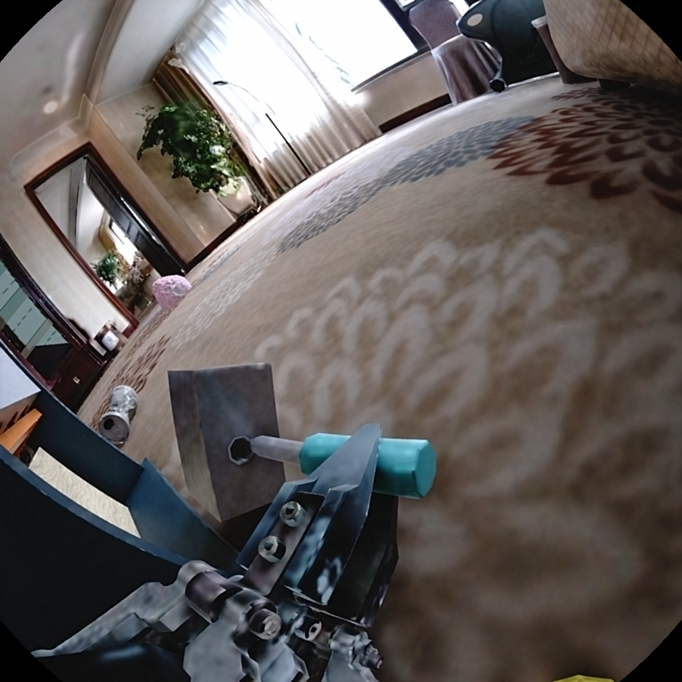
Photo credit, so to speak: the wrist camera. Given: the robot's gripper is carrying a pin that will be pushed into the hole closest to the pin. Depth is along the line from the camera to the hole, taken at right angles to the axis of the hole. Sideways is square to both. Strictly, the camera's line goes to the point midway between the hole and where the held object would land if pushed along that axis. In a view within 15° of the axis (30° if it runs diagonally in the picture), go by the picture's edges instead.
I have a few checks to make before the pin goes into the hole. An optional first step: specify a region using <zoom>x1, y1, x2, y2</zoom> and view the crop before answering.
<zoom>210, 380, 320, 490</zoom>
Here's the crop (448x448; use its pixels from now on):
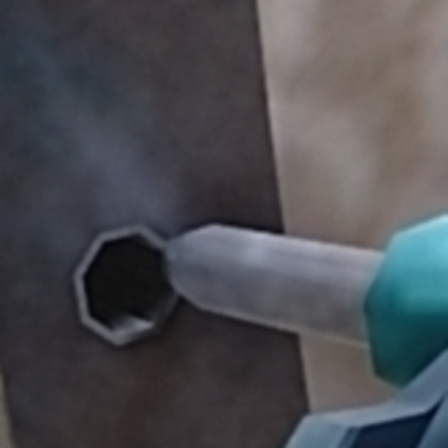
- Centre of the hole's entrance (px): x=129, y=284
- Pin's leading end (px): x=176, y=260
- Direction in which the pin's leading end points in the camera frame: [-0.79, 0.12, 0.61]
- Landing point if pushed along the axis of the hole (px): x=168, y=257
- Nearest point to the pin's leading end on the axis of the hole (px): x=136, y=287
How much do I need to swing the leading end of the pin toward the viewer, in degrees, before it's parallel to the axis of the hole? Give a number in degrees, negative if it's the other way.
-3
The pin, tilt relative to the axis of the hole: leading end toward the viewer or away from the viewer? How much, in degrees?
3° toward
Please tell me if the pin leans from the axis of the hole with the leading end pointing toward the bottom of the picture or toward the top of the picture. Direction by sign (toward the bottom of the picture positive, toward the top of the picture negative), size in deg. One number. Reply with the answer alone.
4
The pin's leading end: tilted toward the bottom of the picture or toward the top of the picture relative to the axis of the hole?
Down
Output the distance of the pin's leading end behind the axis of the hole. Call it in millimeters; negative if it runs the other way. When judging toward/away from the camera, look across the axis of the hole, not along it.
4
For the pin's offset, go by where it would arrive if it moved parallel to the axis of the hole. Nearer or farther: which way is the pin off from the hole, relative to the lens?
Farther
